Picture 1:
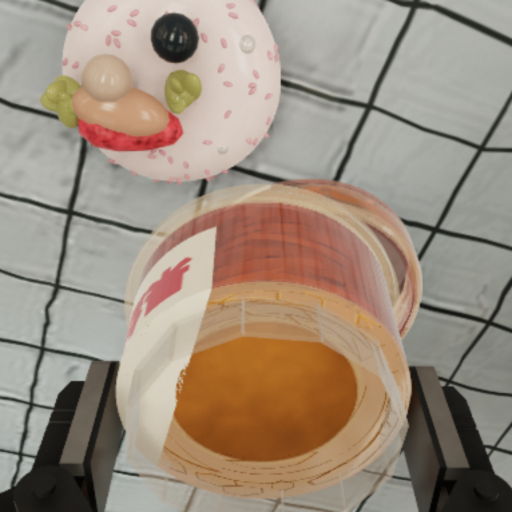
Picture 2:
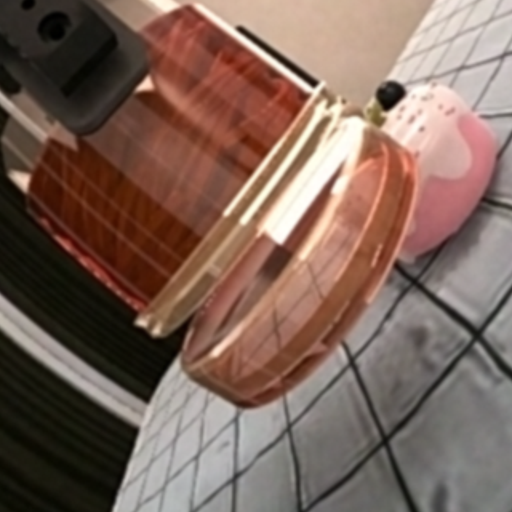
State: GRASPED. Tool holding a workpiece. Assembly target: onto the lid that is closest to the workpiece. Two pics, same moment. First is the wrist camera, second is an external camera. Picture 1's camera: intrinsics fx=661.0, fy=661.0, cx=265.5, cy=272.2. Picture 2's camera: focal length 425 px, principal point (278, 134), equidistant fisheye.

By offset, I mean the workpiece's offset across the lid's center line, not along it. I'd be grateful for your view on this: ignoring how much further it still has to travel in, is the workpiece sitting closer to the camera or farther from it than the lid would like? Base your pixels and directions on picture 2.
farther

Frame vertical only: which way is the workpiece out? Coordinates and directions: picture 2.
Toward the top

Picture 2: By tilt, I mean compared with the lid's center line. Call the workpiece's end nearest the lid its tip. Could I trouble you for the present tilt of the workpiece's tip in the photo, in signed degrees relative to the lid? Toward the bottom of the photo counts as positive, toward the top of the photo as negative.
+3°

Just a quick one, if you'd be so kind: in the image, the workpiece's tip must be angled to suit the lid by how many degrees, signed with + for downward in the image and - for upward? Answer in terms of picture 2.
-3°

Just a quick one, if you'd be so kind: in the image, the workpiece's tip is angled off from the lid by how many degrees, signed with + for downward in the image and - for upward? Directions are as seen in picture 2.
+3°
